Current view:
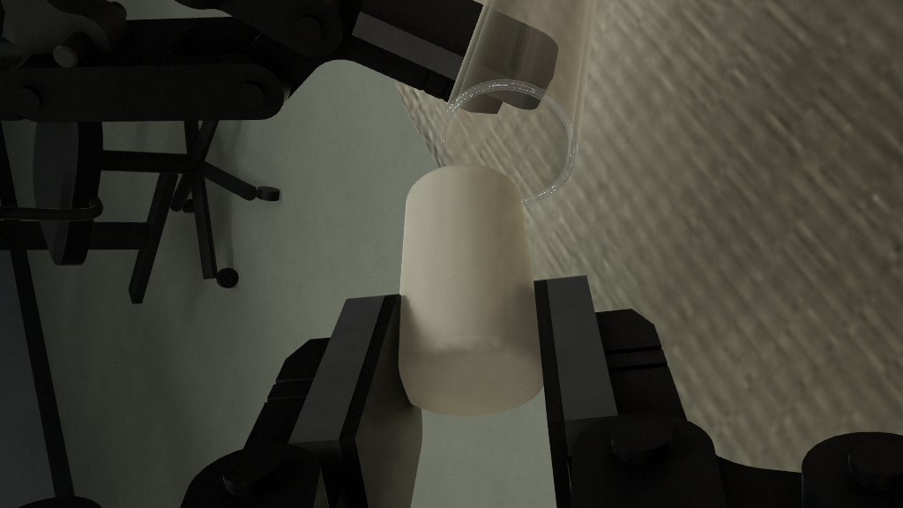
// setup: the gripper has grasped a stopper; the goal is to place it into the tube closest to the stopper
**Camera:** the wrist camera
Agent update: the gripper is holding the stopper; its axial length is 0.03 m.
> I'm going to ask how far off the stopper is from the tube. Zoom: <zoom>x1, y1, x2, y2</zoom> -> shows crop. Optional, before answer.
<zoom>260, 0, 680, 420</zoom>
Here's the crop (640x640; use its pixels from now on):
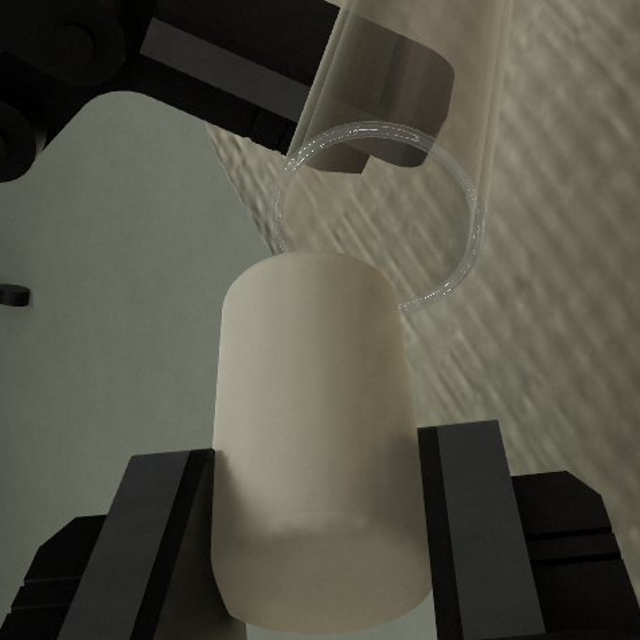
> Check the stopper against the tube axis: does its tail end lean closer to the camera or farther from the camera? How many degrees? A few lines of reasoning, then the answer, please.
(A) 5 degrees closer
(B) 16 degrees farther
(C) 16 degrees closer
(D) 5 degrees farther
Leading end at [310, 301]
30 mm back along its center line: [321, 587]
If it were straight, that would be at [249, 506]
The difference has a component of 76.6 px farther from the camera
At about 9.33 px/mm, that's 76.6 / 9.33 = 8.2 mm
Its tail end leans asin(8.2 / 30) = 16° that way, so its leading end points closer to the camera
Answer: B
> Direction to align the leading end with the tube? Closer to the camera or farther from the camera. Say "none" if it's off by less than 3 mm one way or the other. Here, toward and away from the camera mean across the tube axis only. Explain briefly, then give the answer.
Leading end at [310, 301], tube at [375, 226]
Gap along the axis ≈ 4.4 mm
Pushed straight in, it lands at [317, 277]
Its miss has a component of 65.1 px farther from the camera
Scale that way ≈ 9.13 px/mm
Offset = 65.1 / 9.13 = 7.1 mm
Answer: Closer
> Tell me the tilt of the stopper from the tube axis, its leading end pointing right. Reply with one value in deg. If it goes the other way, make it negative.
-14
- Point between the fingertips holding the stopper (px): [328, 578]
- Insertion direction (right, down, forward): [0.17, -0.57, 0.80]
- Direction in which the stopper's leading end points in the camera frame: [-0.02, -0.81, 0.59]
